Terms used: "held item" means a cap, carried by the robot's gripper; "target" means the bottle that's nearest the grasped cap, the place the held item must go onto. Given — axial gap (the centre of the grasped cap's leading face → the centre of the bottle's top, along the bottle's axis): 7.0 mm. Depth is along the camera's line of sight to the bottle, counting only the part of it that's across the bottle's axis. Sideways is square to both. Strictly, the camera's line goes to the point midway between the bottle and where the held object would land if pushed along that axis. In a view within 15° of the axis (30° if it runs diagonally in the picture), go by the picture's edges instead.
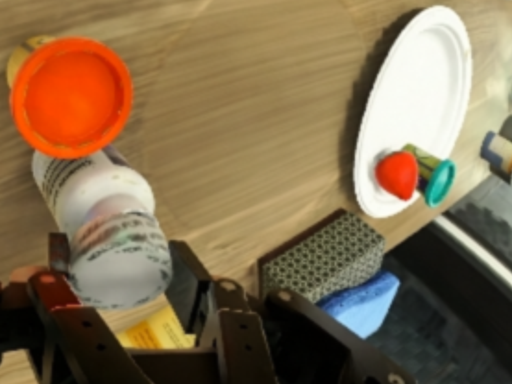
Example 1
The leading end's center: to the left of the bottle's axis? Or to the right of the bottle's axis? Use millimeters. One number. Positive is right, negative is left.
-4.6
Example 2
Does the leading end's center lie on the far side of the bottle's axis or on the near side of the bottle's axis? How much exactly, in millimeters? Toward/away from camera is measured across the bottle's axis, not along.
6.2 mm to the near side
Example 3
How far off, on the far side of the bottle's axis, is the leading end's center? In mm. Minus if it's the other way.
-6.2
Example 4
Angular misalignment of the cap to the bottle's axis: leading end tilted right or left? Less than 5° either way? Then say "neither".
right
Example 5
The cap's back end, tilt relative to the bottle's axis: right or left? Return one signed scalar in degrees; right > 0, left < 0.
-17
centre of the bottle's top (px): (126, 241)
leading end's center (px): (117, 248)
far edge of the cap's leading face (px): (135, 275)
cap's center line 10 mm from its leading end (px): (119, 266)
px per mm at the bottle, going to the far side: 1.7
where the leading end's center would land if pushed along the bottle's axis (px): (111, 238)
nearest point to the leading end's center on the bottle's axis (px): (133, 251)
